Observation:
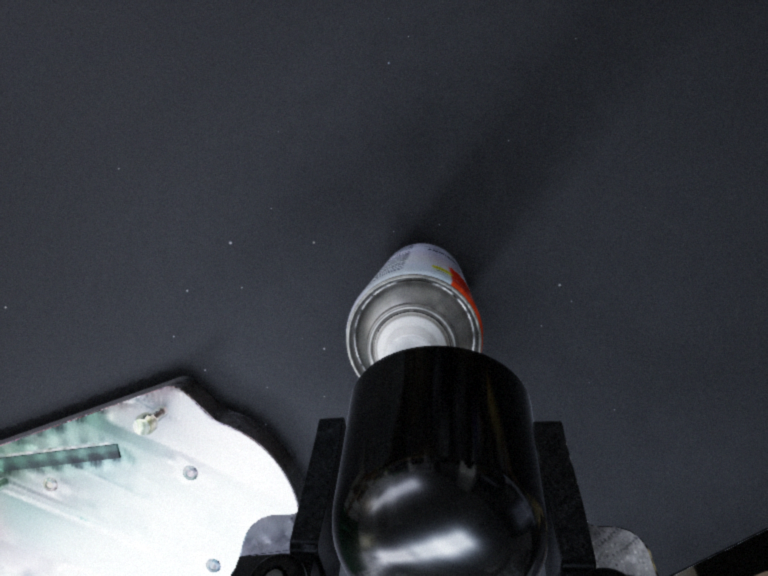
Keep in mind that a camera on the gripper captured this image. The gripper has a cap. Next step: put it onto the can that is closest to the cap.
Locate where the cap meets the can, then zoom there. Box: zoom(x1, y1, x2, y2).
zoom(220, 176, 620, 576)
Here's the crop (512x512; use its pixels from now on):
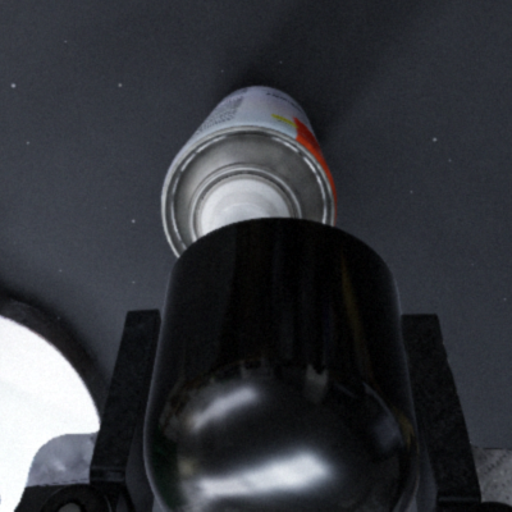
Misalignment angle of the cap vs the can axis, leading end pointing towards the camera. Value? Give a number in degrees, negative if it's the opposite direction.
+26.3
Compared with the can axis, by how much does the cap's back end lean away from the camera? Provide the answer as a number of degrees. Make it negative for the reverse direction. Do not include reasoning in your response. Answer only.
+26.3
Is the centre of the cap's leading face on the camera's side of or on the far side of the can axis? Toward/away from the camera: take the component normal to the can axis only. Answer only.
Far side
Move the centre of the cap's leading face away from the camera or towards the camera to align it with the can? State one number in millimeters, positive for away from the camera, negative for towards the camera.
-10
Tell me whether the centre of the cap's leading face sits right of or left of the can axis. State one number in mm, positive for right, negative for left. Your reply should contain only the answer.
+10
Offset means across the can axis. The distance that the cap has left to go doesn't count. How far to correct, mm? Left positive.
10 mm
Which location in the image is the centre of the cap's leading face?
(280, 301)
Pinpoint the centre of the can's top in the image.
(243, 236)
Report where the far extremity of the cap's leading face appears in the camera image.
(274, 371)
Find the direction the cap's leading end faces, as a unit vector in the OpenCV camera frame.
[0.10, -0.58, 0.81]
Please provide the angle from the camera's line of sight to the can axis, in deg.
17.6°
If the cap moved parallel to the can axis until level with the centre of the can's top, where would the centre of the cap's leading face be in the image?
(279, 277)
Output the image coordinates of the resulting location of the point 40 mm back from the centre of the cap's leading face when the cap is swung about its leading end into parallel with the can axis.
(283, 395)
